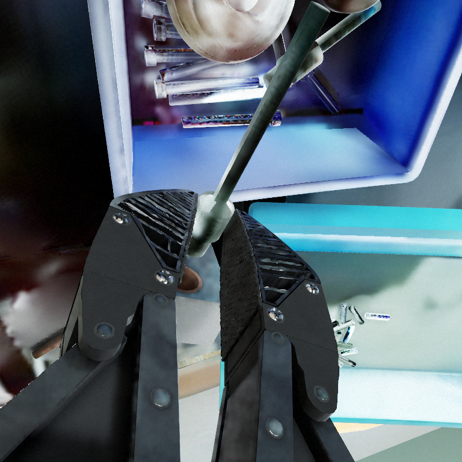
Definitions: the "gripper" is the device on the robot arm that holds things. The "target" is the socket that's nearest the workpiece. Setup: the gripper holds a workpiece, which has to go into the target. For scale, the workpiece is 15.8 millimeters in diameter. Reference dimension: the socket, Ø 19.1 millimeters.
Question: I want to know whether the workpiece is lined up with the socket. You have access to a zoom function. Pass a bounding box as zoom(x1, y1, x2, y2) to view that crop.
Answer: zoom(50, 110, 300, 360)
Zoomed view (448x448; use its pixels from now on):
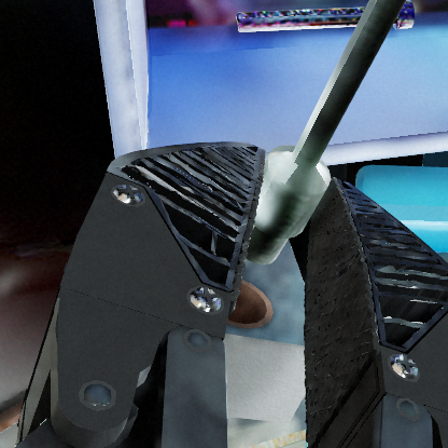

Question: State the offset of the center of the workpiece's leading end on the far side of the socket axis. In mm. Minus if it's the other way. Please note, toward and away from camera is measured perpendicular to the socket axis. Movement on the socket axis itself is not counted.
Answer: -3

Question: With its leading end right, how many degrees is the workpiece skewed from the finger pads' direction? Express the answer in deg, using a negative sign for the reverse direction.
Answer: +1

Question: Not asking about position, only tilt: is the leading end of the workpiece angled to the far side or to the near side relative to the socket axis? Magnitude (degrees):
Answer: Far side, 16°
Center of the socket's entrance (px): (235, 300)
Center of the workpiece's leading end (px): (258, 248)
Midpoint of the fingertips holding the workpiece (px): (289, 176)
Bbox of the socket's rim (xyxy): [202, 278, 266, 324]
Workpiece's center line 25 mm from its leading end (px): (291, 183)
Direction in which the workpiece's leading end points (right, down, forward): [-0.39, 0.65, 0.65]
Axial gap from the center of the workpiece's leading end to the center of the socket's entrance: 20 mm
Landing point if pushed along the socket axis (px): (231, 306)
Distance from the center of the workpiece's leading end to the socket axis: 3 mm
